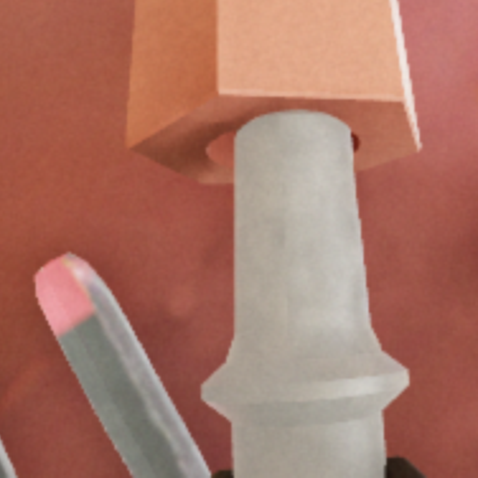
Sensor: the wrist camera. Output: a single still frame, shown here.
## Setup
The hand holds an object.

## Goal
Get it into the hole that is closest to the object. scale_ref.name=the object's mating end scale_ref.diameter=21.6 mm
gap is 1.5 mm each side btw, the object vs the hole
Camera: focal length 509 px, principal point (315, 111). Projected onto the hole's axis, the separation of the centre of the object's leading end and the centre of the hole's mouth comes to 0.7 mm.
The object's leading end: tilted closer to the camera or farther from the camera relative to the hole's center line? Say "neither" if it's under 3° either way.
neither

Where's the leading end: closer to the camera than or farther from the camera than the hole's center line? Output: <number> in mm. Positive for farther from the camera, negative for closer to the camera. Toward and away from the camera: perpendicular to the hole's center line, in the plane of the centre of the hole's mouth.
-10.6

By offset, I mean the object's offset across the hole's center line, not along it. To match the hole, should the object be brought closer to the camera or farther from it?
Farther

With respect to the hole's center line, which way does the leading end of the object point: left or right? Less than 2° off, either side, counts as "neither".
neither
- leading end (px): (292, 131)
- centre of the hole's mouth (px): (284, 150)
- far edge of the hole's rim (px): (285, 171)
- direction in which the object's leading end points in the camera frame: [-0.07, -0.91, 0.41]
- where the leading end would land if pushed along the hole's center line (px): (292, 126)
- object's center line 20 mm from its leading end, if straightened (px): (301, 277)
